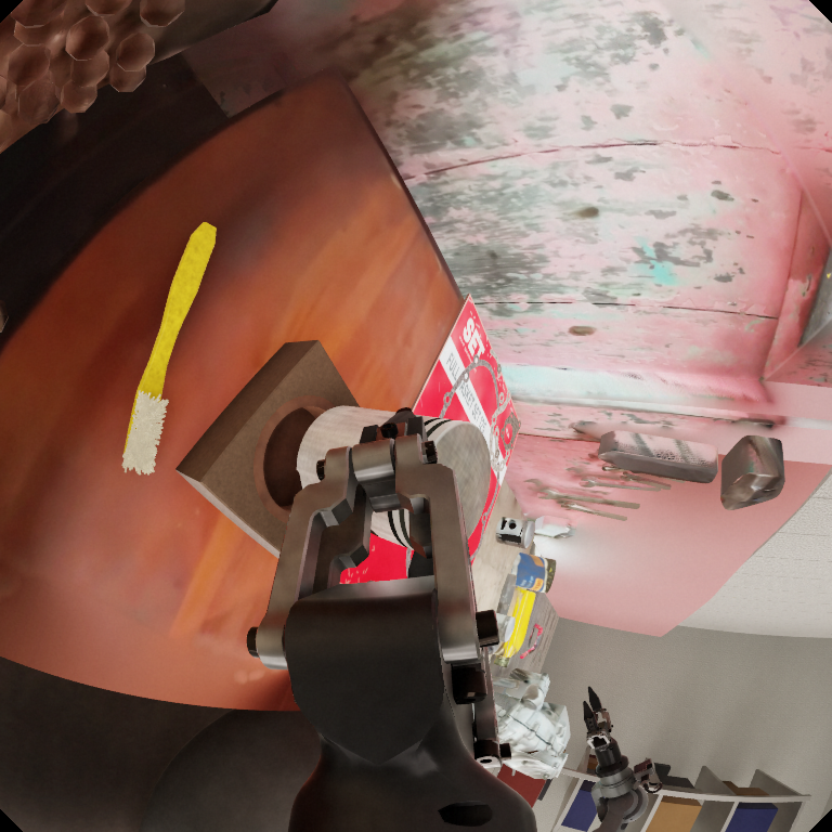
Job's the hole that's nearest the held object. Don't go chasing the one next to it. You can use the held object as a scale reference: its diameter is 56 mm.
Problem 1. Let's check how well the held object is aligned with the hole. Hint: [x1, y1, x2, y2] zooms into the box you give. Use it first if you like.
[210, 300, 580, 670]
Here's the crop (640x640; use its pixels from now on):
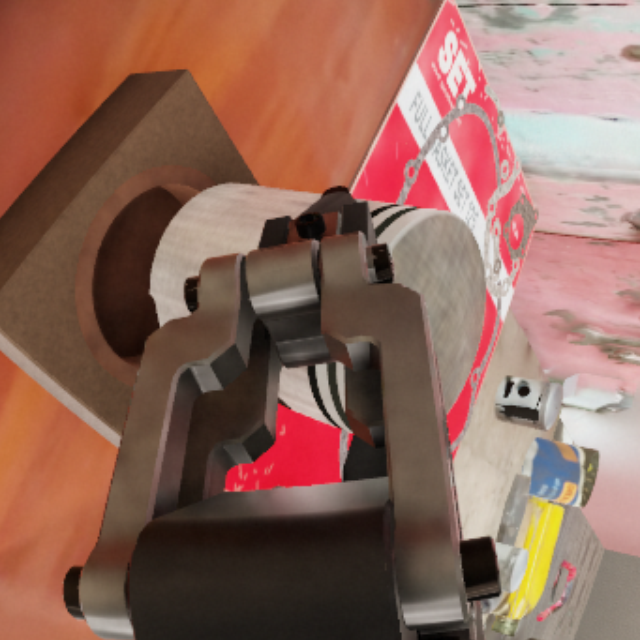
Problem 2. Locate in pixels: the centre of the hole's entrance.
[170, 279]
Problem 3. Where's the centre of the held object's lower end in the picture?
[228, 278]
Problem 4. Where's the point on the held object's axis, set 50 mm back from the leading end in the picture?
[363, 315]
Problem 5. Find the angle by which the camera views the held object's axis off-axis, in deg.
42.9°
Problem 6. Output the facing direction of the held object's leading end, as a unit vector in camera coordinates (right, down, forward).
[-0.78, -0.10, 0.61]
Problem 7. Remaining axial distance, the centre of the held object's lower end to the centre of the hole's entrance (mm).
15.6 mm
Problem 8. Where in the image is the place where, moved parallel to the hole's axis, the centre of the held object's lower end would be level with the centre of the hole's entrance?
[192, 270]
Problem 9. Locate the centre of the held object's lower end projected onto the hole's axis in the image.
[205, 287]
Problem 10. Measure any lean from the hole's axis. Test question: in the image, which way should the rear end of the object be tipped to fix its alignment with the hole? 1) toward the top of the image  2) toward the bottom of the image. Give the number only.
1
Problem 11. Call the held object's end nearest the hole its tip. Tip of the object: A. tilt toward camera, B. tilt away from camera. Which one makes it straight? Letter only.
A
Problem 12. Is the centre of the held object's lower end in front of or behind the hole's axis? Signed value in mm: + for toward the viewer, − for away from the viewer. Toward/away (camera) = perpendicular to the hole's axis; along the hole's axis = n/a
-8.3
